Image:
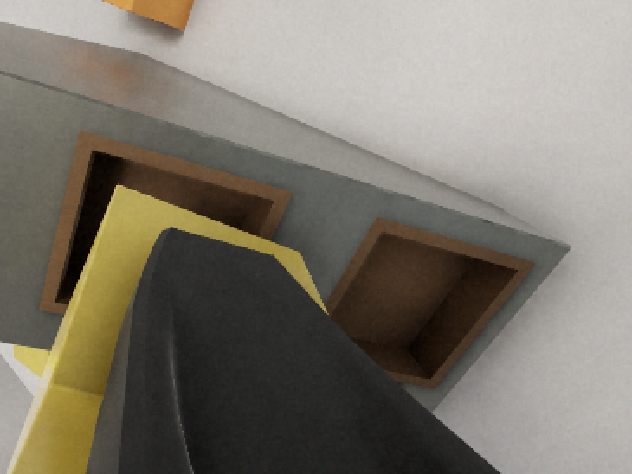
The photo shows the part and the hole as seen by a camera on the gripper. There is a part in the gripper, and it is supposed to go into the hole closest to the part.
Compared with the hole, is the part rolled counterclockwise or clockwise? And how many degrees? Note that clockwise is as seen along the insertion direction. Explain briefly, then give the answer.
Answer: Across its leading end, its midline runs from [86, 259] to [253, 314]
Matched to the hole, that would run from [84, 266] to [257, 309]
So it's rolled about 5° clockwise
=> Clockwise, 5°
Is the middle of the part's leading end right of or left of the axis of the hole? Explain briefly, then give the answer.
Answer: Leading end at [174, 288], hole at [159, 253]
Gap along the axis ≈ 13.1 mm
Pushed straight in, it lands at [172, 255]
Its miss has a component of 12.2 px right
Scale that way ≈ 3.94 px/mm
Offset = 12.2 / 3.94 = 3.1 mm
=> Right
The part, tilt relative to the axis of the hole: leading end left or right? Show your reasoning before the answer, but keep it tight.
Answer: Leading end at [174, 288]
10 mm back along its center line: [173, 325]
If it were straight, that would be at [176, 322]
The difference has a component of 3.1 px left
At about 5.09 px/mm, that's 3.1 / 5.09 = 0.6 mm
Its rear end leans asin(0.6 / 10) = 3° that way, so its leading end points right
=> Right
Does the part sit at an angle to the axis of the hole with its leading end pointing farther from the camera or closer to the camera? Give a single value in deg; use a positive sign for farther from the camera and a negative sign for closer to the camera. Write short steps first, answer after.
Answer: Leading end at [174, 288]
10 mm back along its center line: [173, 325]
If it were straight, that would be at [176, 322]
The difference has a component of 3.0 px farther from the camera
At about 3.91 px/mm, that's 3.0 / 3.91 = 0.8 mm
Its rear end leans asin(0.8 / 10) = 5° that way, so its leading end points closer to the camera
=> -5
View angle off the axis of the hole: 34°
